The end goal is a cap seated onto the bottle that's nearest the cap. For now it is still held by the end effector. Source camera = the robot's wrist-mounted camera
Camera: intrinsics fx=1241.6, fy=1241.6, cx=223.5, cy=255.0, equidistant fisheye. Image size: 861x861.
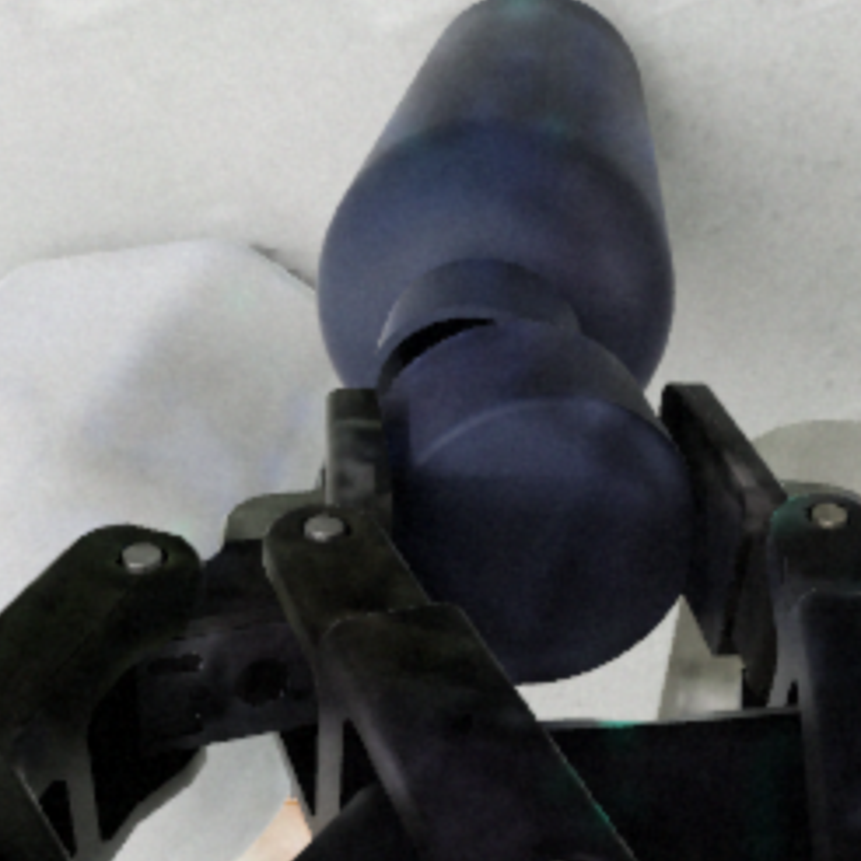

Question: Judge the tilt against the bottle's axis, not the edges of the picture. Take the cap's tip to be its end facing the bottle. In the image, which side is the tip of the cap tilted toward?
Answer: Left

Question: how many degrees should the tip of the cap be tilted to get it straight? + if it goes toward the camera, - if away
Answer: +6°

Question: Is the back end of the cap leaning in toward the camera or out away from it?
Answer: toward

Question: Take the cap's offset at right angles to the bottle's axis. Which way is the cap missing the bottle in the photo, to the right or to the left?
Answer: It's missing it to the right.

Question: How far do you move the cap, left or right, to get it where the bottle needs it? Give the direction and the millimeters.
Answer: 7.1 mm left

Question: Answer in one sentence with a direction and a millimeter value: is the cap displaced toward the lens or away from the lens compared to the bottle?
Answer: It is displaced 6.6 mm toward the lens.

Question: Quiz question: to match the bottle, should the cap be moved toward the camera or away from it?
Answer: Away from it

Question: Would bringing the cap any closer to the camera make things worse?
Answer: Yes
